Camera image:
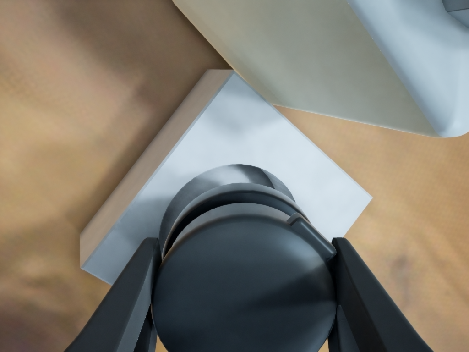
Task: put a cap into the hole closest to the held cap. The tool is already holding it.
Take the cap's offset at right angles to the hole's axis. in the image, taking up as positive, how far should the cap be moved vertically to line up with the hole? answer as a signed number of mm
+3.5 mm
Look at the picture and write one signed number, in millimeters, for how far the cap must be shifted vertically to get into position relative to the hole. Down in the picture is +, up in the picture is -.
-3.5 mm
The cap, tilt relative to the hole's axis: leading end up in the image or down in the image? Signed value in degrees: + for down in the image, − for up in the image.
3
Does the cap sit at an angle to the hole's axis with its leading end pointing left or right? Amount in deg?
16° right
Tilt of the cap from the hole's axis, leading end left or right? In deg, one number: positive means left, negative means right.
-16
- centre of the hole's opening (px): (233, 234)
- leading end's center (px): (241, 253)
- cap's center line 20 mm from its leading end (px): (246, 281)
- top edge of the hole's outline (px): (232, 162)
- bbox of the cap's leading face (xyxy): [166, 181, 315, 319]
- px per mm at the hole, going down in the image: 3.0
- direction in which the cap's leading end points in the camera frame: [-0.05, -0.19, 0.98]
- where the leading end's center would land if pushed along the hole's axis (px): (234, 245)
